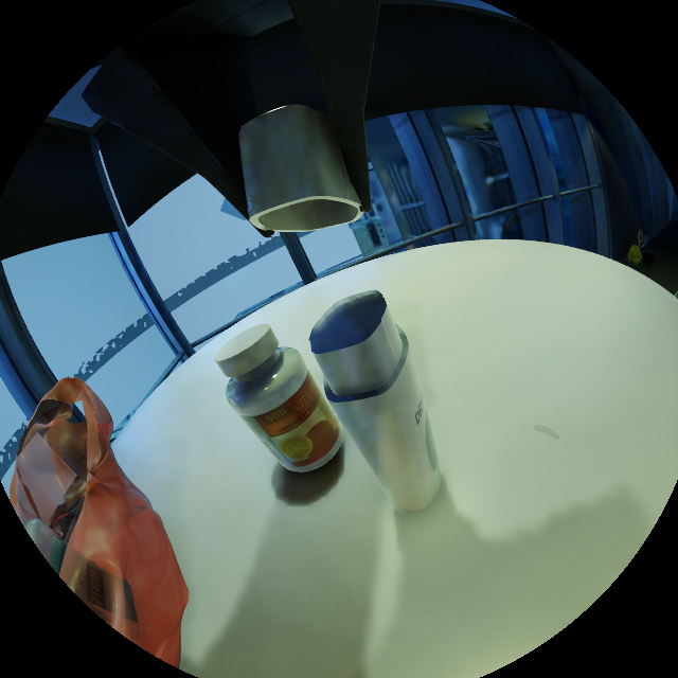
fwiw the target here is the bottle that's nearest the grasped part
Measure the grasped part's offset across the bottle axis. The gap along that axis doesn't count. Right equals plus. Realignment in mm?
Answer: -1.8 mm

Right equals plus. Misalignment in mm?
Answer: 1.8 mm

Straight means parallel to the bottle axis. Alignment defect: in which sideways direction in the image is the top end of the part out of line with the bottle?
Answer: Right

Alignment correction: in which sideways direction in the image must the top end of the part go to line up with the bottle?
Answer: Left

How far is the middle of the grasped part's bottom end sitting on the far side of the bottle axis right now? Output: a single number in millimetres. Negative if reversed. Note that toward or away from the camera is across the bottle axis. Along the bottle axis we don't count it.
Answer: 2.7

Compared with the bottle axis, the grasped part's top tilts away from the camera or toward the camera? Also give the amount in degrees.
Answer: away, 10 degrees

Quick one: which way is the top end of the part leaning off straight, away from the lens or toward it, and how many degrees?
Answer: Away from the lens, 10°

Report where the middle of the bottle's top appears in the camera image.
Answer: [348, 315]

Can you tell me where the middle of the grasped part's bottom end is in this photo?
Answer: [313, 218]

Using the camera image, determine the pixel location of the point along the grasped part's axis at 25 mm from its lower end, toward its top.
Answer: [300, 147]

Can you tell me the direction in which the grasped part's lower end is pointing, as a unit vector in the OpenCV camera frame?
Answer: [0.18, 0.95, 0.27]

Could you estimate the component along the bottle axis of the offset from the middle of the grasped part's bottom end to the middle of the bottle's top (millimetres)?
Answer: 32.0 mm

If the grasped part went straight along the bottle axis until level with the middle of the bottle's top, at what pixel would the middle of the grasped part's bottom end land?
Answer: [352, 310]
